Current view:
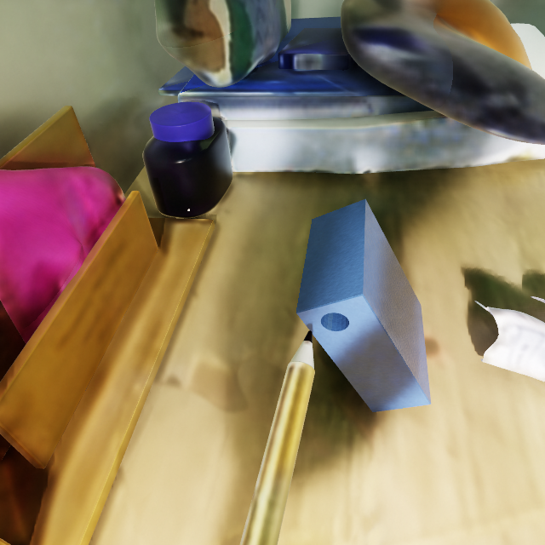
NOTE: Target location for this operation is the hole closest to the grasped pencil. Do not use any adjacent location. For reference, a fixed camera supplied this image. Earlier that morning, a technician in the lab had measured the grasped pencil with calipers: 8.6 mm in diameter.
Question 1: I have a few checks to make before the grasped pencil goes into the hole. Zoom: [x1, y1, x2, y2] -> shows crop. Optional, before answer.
[250, 260, 380, 390]
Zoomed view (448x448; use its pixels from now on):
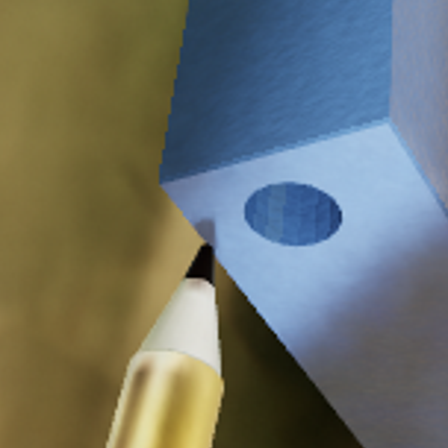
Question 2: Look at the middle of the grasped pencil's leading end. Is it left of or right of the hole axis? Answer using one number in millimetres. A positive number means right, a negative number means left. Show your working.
Leading end at (208, 244), hole at (292, 214)
Gap along the axis ≈ 5.0 mm
Pushed straight in, it lands at (213, 203)
Its miss has a component of 79.9 px left
Scale that way ≈ 10.48 px/mm
Offset = 79.9 / 10.48 = 7.6 mm
Answer: -7.6
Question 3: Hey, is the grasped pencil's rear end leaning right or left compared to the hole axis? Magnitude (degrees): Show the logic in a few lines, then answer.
Leading end at (208, 244)
20 mm back along its center line: (162, 432)
If it were straight, that would be at (183, 426)
The difference has a component of 21.0 px left
At about 11.78 px/mm, that's 21.0 / 11.78 = 1.8 mm
Its rear end leans asin(1.8 / 20) = 5° that way, so its leading end points right
Answer: Left, 5°
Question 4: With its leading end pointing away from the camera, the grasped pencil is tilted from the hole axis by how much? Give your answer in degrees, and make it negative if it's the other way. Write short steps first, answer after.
Leading end at (208, 244)
20 mm back along its center line: (162, 432)
If it were straight, that would be at (183, 426)
The difference has a component of 10.8 px away from the camera
At about 6.39 px/mm, that's 10.8 / 6.39 = 1.7 mm
Its rear end leans asin(1.7 / 20) = 5° that way, so its leading end points toward the camera
Answer: -5
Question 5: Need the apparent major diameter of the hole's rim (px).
100 px
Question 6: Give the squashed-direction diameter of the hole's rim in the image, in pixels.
63 px
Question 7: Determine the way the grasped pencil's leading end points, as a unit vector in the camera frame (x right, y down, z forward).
[0.25, -0.73, 0.64]
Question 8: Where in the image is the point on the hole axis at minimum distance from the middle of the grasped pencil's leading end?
(289, 255)
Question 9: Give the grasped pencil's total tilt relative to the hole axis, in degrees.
7°
